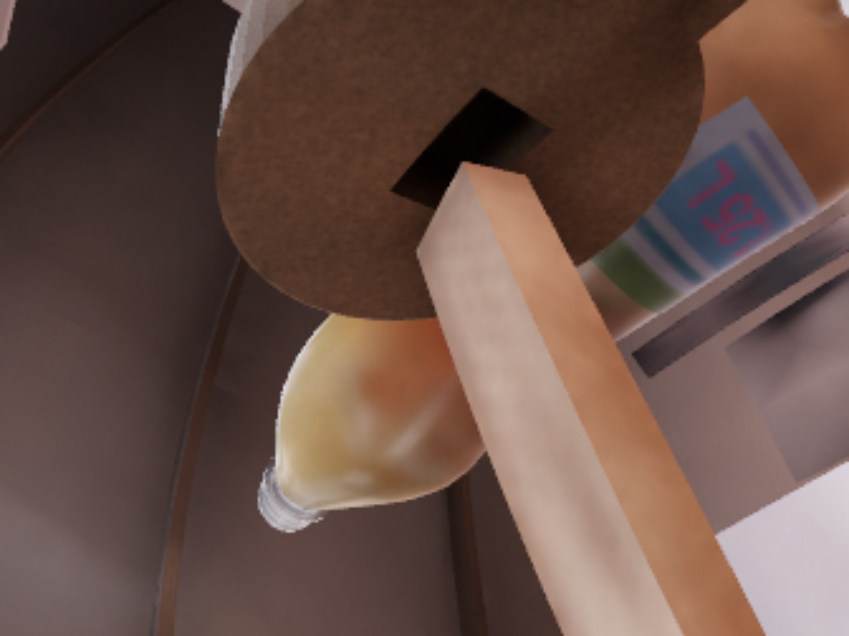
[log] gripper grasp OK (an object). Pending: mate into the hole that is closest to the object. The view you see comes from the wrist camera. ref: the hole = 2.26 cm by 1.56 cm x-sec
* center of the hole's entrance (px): (470, 158)
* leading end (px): (469, 213)
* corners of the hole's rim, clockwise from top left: (483, 86), (553, 130), (461, 220), (389, 191)
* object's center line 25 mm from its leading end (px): (511, 311)
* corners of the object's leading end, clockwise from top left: (462, 161), (526, 175), (475, 258), (415, 251)
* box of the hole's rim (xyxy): [389, 86, 553, 220]
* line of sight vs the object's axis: 41°
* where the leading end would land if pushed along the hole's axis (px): (467, 206)
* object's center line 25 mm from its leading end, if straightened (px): (505, 317)
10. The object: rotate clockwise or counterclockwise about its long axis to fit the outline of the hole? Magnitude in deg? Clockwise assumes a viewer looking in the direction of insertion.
14° clockwise
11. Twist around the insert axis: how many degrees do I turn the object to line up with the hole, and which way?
14°, clockwise
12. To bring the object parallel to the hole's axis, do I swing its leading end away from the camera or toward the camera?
toward
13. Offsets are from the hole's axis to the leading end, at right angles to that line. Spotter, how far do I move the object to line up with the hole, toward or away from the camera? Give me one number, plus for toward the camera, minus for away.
+10.0 mm
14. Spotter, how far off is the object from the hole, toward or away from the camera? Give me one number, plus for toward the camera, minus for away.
-10.0 mm
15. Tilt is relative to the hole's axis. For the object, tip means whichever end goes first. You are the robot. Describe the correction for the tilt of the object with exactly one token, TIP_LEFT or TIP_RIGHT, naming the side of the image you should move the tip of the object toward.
TIP_RIGHT
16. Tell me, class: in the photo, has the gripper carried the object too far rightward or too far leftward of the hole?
It has carried it too far leftward.
